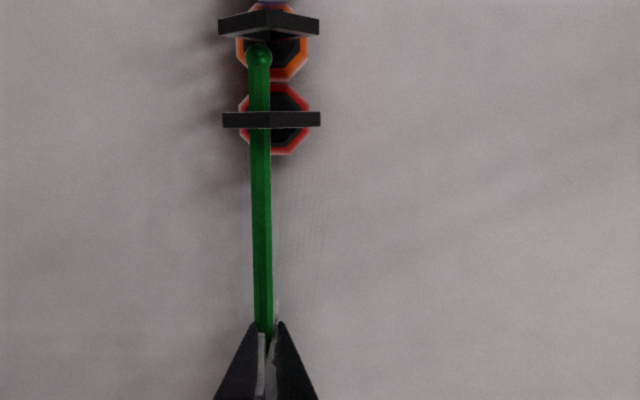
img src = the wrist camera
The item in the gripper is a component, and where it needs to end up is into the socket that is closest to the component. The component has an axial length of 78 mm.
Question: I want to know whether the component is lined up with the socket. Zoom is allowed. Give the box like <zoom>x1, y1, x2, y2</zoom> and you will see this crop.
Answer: <zoom>140, 0, 370, 230</zoom>
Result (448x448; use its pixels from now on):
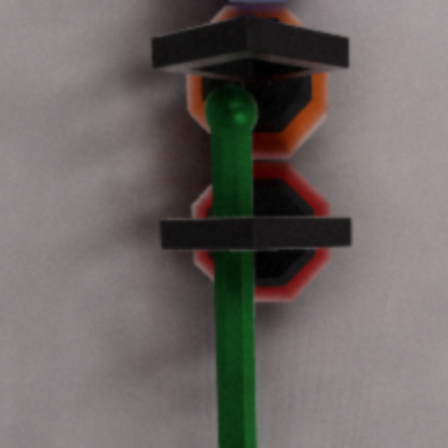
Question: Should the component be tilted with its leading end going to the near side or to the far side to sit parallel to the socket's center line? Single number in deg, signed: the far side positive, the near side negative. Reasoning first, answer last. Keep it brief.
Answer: Leading end at [230, 84]
30 mm back along its center line: [236, 381]
If it were straight, that would be at [240, 381]
The difference has a component of 0.2 px to the far side
At about 1.48 px/mm, that's 0.2 / 1.48 = 0.1 mm
Its back end leans asin(0.1 / 30) = 0° that way
Final answer: 0
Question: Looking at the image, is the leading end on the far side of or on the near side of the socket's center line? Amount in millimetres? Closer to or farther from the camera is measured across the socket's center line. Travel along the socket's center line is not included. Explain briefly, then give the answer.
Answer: Leading end at [230, 84], socket at [251, 68]
Gap along the axis ≈ 1.1 mm
Pushed straight in, it lands at [229, 73]
Its miss has a component of 5.0 px to the far side
Scale that way ≈ 1.74 px/mm
Offset = 5.0 / 1.74 = 2.9 mm
Final answer: 2.9 mm to the far side
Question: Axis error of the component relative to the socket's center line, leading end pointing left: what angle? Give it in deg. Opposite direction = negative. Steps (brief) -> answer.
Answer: Leading end at [230, 84]
30 mm back along its center line: [236, 381]
If it were straight, that would be at [240, 381]
The difference has a component of 4.1 px left
At about 9.56 px/mm, that's 4.1 / 9.56 = 0.4 mm
Its back end leans asin(0.4 / 30) = 1° that way, so its leading end points right
Final answer: -1
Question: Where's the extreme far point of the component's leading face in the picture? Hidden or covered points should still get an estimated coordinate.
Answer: [230, 88]
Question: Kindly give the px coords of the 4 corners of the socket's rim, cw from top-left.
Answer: [189, 68], [248, 57], [313, 68], [254, 78]
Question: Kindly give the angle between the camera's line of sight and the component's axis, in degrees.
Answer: 82
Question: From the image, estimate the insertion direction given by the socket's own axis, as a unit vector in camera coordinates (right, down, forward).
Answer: [-0.01, -0.99, -0.17]
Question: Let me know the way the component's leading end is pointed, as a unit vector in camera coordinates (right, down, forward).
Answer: [0.00, -0.99, -0.17]
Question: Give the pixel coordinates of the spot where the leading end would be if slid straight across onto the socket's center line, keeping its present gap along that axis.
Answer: [252, 80]
